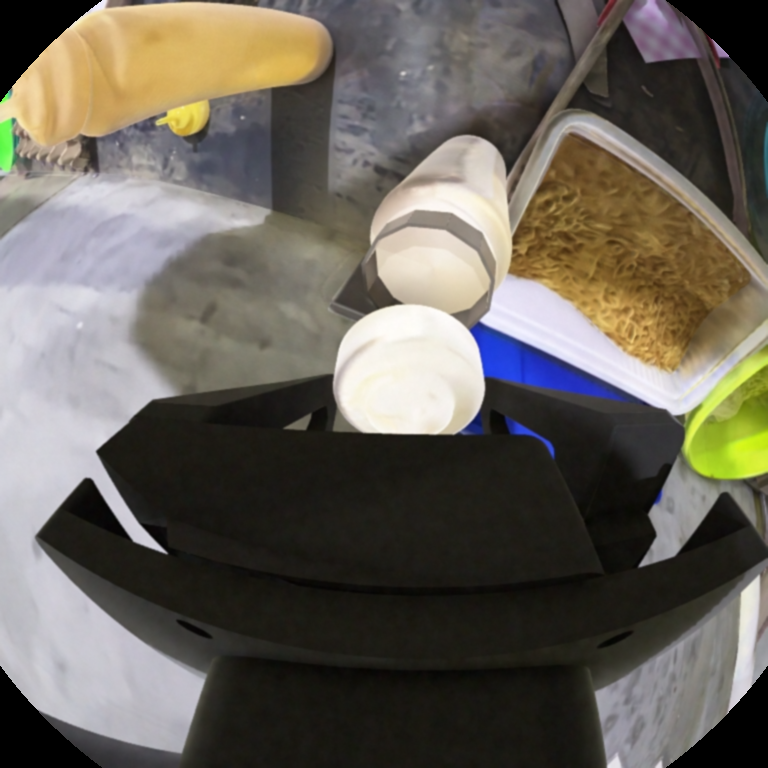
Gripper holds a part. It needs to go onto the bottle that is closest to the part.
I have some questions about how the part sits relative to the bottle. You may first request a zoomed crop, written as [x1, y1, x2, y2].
[280, 190, 590, 500]
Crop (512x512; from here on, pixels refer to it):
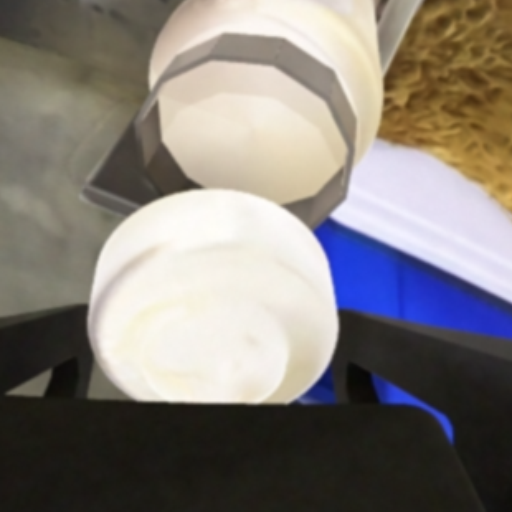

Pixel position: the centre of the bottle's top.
[240, 158]

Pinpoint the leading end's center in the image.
[213, 291]

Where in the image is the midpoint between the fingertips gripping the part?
[212, 333]

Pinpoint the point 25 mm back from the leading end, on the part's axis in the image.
[213, 380]

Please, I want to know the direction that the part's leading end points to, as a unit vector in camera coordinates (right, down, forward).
[0.05, -0.73, 0.68]

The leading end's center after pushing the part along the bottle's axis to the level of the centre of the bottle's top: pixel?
[232, 237]

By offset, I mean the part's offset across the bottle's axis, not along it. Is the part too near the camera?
No

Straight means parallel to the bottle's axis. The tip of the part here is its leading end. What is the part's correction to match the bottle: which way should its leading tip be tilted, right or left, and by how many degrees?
Right, 13 degrees

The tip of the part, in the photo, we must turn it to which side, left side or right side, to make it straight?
right

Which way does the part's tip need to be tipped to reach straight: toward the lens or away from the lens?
Toward the lens, by 7°.

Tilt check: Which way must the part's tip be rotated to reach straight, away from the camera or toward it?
The tip must be rotated 7° toward the camera.
